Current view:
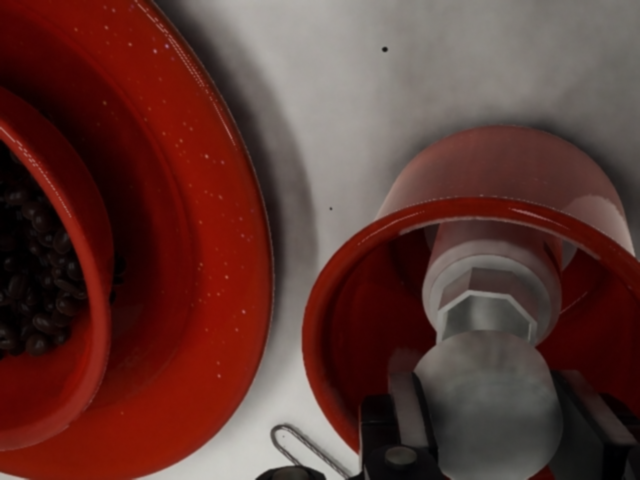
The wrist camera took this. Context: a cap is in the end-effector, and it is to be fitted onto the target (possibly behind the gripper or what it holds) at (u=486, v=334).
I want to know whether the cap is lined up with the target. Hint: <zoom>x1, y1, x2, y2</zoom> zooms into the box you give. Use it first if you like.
<zoom>320, 220, 580, 480</zoom>
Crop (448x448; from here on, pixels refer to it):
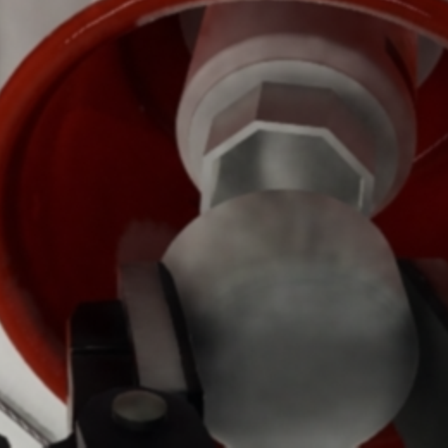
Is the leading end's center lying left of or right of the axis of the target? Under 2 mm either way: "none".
none
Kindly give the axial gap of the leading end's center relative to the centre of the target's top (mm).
24.3
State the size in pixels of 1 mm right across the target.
7.0
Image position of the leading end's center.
(275, 296)
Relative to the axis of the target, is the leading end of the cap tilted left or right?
left
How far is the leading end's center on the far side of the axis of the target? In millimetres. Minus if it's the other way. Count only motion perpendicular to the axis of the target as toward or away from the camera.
-0.4
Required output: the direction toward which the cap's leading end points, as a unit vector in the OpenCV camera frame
[0.02, -0.39, 0.92]
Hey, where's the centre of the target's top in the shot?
(286, 197)
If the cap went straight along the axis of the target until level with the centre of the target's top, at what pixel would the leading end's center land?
(289, 195)
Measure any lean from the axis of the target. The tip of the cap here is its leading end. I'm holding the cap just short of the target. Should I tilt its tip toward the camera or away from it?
Toward the camera.
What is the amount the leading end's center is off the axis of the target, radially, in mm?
0.5
